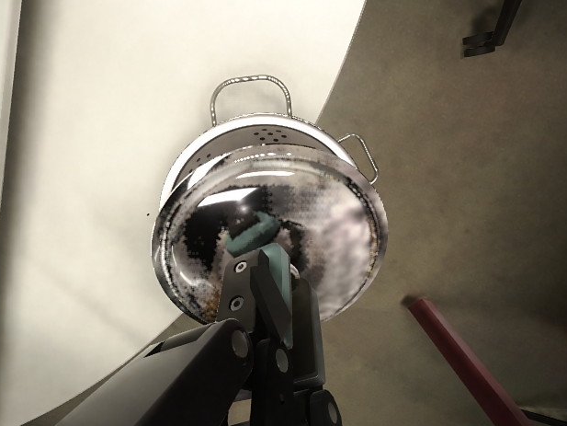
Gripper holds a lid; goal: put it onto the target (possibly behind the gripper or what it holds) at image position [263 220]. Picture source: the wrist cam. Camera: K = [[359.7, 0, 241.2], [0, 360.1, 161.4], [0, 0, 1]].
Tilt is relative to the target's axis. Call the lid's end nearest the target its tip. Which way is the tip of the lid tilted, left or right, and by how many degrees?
Left, 3 degrees

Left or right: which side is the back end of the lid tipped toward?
Right

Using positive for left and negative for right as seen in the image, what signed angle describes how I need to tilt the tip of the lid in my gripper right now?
-3°

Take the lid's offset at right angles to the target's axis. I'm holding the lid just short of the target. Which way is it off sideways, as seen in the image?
Right.

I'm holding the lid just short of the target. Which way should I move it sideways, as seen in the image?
Left.

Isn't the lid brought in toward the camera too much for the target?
No

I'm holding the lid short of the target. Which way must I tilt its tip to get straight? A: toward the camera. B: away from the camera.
B

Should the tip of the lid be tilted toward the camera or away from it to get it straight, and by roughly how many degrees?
Away from the camera, 13°
